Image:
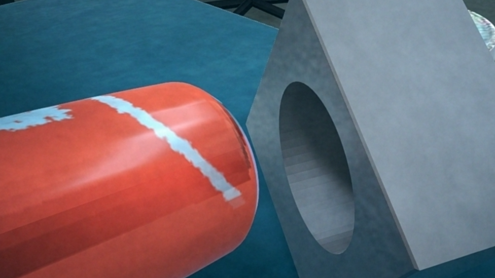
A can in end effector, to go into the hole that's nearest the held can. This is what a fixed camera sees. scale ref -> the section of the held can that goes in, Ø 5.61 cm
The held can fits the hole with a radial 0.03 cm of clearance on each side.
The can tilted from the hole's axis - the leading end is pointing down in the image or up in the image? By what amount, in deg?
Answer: Up, 6°
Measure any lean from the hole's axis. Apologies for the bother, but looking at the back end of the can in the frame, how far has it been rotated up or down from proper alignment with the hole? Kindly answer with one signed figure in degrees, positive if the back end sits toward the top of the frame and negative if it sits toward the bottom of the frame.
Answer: -6°
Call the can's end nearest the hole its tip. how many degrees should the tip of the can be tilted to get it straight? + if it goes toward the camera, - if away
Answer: +25°
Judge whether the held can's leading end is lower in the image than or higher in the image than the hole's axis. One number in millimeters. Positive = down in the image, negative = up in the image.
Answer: -9
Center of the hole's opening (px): [312, 168]
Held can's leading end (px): [203, 165]
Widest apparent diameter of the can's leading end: 163 px
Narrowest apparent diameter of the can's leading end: 96 px
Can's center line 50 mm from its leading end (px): [53, 220]
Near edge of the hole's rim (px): [347, 161]
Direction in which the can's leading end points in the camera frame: [0.71, -0.25, 0.66]
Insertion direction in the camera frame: [0.93, -0.22, 0.28]
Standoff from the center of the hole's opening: 34 mm
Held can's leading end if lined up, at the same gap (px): [210, 194]
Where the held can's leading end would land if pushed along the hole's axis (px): [306, 140]
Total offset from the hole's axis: 9 mm
